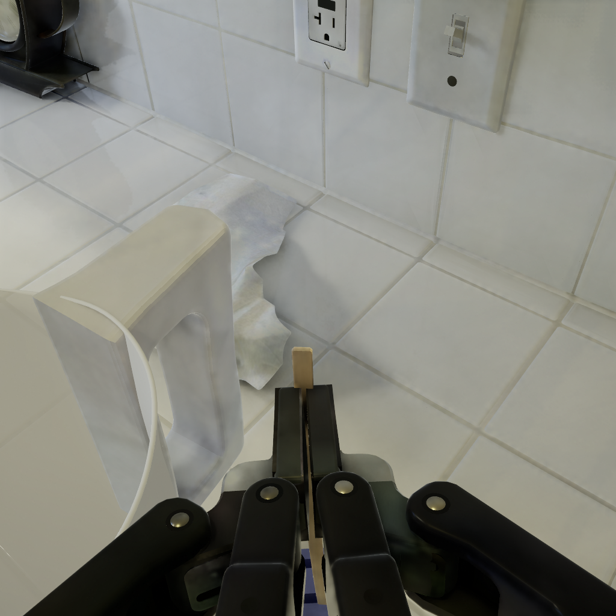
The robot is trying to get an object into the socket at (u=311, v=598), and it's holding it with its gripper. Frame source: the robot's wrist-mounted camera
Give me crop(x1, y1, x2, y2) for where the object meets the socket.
crop(260, 516, 360, 616)
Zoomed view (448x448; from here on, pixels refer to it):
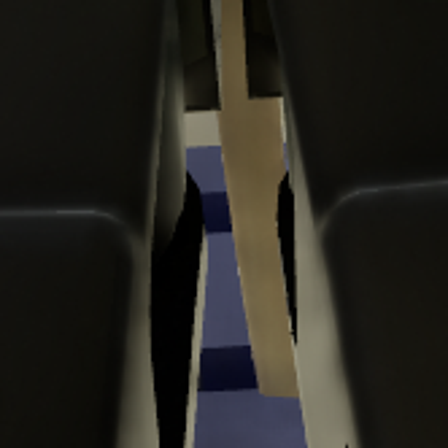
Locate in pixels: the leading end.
x=285, y=390
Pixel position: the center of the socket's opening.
x=233, y=368
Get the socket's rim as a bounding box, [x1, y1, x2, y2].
[193, 344, 273, 392]
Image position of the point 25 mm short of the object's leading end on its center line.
x=277, y=294
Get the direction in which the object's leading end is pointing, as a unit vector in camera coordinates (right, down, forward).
[0.05, 0.69, 0.72]
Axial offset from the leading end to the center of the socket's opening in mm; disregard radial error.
5.8 mm
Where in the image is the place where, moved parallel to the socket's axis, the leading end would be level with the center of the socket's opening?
x=286, y=412
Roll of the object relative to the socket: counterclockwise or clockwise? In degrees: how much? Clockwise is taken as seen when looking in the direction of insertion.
7° clockwise
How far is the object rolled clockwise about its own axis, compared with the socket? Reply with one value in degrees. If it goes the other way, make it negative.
+7
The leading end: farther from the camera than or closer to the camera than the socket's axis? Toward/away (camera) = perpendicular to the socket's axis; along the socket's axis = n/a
closer
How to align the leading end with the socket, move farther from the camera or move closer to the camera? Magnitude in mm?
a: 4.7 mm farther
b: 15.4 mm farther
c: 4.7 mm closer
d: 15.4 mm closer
a
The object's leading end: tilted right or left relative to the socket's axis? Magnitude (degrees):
1° right
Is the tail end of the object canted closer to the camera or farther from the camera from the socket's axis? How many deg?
1° closer
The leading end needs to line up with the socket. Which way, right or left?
left
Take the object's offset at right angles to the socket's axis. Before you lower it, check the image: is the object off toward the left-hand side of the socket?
No
